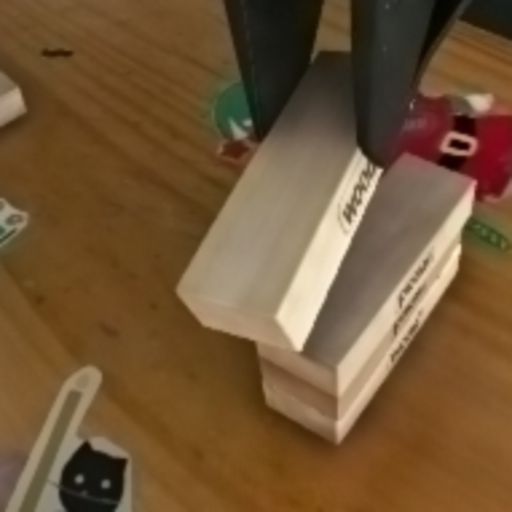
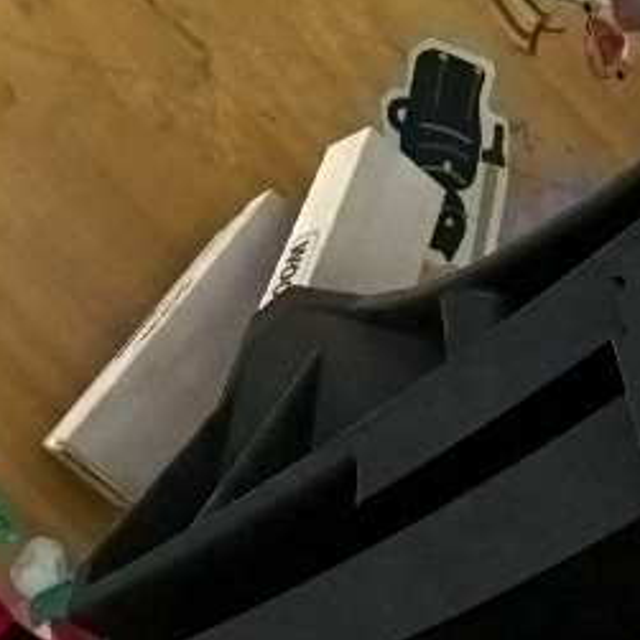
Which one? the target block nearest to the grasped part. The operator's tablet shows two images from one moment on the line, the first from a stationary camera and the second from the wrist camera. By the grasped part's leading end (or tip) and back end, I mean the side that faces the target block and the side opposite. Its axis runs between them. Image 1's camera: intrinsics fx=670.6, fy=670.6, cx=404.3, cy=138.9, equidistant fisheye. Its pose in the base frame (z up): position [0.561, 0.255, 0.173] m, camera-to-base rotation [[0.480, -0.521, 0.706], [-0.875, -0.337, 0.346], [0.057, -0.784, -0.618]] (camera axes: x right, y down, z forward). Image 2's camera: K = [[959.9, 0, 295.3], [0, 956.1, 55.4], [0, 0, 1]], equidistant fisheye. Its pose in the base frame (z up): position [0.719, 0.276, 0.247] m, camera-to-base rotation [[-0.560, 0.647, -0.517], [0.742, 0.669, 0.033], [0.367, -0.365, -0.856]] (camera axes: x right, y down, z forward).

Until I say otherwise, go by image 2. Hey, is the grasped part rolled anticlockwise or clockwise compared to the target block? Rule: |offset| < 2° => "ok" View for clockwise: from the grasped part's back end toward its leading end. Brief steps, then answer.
Across its leading end, its midline runs from (268, 283) to (355, 345)
Matched to the target block, that would run from (272, 275) to (351, 353)
So it's rolled about 10° anticlockwise
So: Anticlockwise
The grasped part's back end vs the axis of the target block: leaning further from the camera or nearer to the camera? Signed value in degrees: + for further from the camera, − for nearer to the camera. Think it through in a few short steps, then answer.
Leading end at (312, 315)
10 mm back along its center line: (343, 306)
If it were straight, that would be at (332, 309)
The difference has a component of 12.4 px further from the camera
At about 4.62 px/mm, that's 12.4 / 4.62 = 2.7 mm
Its back end leans asin(2.7 / 10) = 16° that way, so its leading end points nearer to the camera
So: 16
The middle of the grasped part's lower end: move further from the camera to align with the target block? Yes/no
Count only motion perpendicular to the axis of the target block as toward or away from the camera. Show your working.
Image 2: leading end at (312, 315), target block at (214, 344)
Image 1: leading end at (318, 201), target block at (376, 243)
Let g be the gap along the axis, d the offset away from image 2's camera, and s the offset downward in image 2
s ≈ 0.2 mm
In image 2 it looks 20.9 mm out along the axis: 0.3 g + 0.95 d = 20.9
In image 1 it looks 9.1 mm out along the axis: 0.68 g - 0.34 d + 0.65 s = 9.1
Solving: g = 20.9 mm, d = 15.4 mm
So: No
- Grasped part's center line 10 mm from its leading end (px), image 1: (306, 172)
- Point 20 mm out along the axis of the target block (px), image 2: (243, 335)
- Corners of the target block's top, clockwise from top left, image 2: (270, 184), (351, 254), (153, 515), (59, 441)
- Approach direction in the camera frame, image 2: [-0.37, 0.36, 0.86]
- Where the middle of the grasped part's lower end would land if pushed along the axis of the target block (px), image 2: (276, 326)
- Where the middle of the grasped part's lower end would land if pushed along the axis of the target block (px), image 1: (321, 260)
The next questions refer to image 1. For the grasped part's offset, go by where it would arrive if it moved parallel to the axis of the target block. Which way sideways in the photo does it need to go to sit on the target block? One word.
right
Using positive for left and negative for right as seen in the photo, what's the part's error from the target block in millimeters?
+14.1 mm
